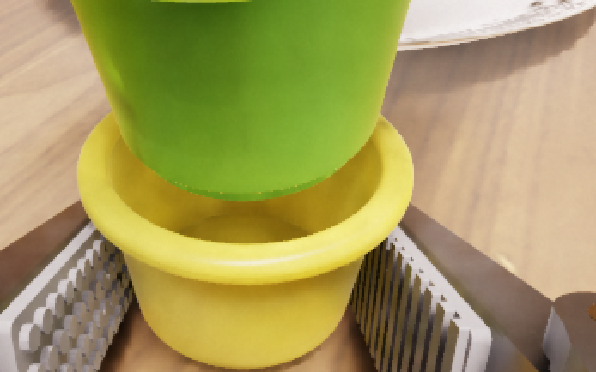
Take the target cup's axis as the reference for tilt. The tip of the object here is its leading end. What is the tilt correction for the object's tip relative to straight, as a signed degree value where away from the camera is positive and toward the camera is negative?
-8°

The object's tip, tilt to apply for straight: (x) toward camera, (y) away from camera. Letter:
x

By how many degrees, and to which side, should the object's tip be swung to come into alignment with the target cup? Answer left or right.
3 degrees, left

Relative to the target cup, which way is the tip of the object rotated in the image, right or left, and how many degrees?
Right, 3 degrees
